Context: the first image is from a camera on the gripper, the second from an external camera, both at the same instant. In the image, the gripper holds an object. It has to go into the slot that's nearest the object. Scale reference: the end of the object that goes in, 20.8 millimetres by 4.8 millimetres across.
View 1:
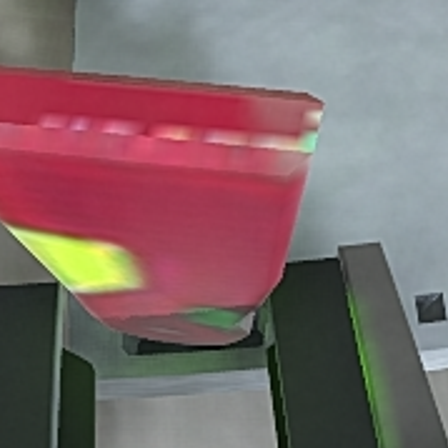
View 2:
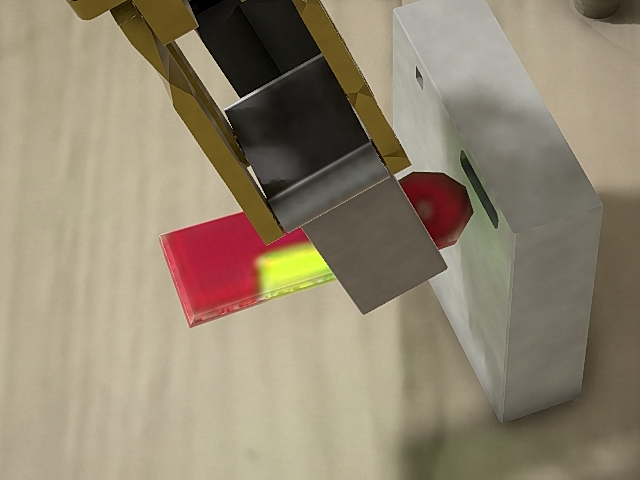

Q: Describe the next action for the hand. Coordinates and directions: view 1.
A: Swing the object's rear end 3° toward the top of the picture, pivoting on its leading end. Turn it 10° anticlockwise, as seen from its rear end. Shift the object 2 mm to the right. Then push it straight in.

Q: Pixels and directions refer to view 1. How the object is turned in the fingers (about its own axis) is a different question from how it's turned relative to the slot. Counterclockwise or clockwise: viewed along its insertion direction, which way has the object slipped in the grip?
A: It has slipped clockwise in the grip.
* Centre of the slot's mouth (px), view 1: [195, 330]
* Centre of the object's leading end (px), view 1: [179, 328]
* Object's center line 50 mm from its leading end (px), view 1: [138, 226]
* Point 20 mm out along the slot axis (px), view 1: [187, 295]
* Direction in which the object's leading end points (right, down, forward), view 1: [-0.02, 0.39, 0.92]
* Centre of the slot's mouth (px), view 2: [479, 189]
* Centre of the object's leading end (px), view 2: [469, 199]
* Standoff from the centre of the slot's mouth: 3 mm
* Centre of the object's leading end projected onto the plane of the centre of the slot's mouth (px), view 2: [482, 195]
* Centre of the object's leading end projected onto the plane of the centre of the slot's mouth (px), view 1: [181, 333]
